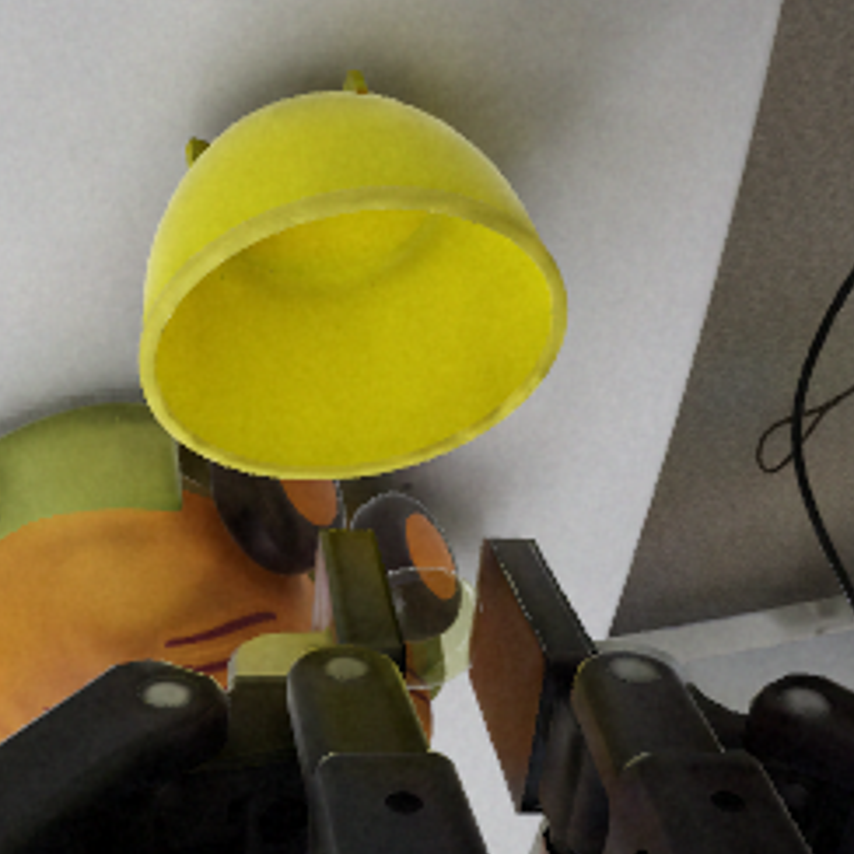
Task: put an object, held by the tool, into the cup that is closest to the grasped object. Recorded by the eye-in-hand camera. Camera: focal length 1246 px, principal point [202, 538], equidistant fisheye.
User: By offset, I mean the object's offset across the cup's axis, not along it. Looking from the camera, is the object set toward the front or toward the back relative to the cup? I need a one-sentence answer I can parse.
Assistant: It is set toward the back.
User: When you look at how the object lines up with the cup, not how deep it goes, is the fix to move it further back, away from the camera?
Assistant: No
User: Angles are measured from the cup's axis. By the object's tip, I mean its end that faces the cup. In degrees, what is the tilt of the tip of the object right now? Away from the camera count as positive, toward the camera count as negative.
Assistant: +27.1°
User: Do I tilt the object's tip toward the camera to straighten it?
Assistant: Yes.
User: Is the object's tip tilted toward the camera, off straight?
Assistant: No.
